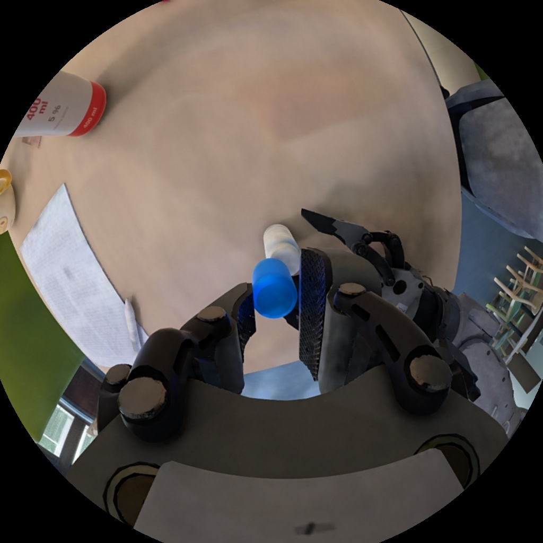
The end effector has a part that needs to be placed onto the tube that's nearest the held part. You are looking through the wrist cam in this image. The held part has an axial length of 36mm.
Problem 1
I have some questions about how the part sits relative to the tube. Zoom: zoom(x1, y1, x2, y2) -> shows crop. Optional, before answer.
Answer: zoom(210, 210, 330, 330)
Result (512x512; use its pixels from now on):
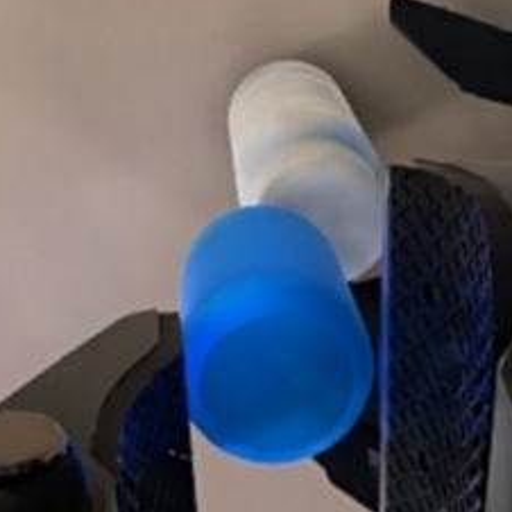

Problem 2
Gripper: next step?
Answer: Tilt the part's tail end 8 degrees to the far side, pivoting on its leading end. Move the part 11.8 mm right and 3.5 mm to the near side. Then push it straight on.

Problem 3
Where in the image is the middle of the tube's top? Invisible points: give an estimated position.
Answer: (325, 229)

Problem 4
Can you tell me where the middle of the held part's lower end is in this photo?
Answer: (260, 281)

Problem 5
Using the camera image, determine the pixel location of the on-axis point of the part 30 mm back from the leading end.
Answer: (273, 364)

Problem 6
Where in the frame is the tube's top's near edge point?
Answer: (311, 166)

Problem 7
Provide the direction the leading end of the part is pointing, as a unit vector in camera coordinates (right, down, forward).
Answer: [-0.05, -0.32, 0.95]

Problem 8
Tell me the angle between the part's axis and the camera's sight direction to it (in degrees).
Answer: 20 degrees

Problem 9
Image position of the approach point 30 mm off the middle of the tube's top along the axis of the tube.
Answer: (358, 328)

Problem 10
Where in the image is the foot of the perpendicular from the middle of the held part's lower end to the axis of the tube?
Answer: (330, 243)

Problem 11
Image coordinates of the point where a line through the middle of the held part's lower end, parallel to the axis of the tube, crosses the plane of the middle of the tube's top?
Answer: (258, 266)
